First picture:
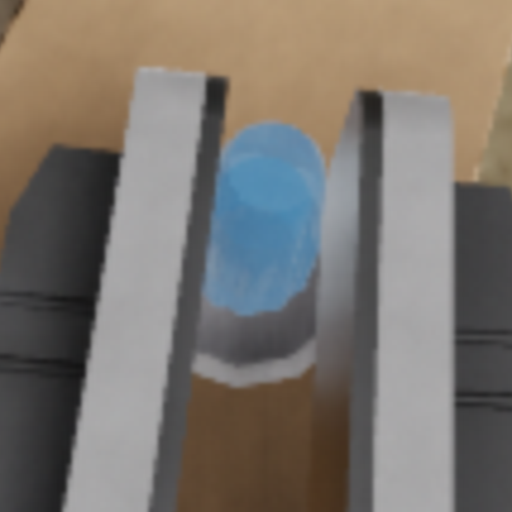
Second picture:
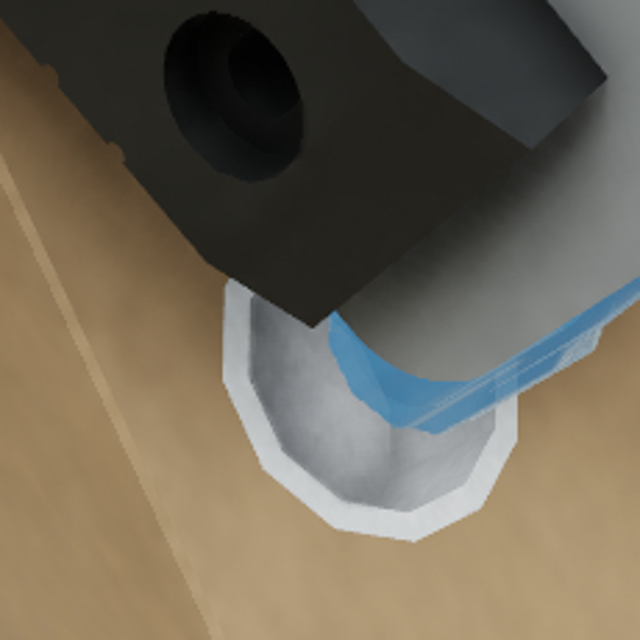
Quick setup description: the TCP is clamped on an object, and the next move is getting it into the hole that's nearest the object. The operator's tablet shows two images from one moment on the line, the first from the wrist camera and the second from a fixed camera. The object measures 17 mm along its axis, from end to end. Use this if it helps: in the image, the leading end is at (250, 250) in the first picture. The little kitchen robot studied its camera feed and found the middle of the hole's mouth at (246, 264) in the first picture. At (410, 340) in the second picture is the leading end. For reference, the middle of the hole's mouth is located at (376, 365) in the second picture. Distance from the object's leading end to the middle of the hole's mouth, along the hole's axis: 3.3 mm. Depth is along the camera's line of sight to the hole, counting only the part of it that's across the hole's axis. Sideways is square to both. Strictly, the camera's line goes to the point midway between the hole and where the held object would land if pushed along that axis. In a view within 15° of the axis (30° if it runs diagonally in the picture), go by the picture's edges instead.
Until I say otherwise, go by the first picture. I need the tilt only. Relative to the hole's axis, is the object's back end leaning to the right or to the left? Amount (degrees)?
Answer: 0°
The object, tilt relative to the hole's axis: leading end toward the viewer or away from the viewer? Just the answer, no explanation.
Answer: away
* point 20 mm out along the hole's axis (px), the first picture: (277, 152)
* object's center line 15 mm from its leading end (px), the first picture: (270, 177)
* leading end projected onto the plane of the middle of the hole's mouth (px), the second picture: (374, 361)
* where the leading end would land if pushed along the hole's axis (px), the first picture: (245, 267)
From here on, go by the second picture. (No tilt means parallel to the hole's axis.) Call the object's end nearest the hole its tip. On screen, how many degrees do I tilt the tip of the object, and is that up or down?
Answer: 4°, up
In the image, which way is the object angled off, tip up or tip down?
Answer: Tip down
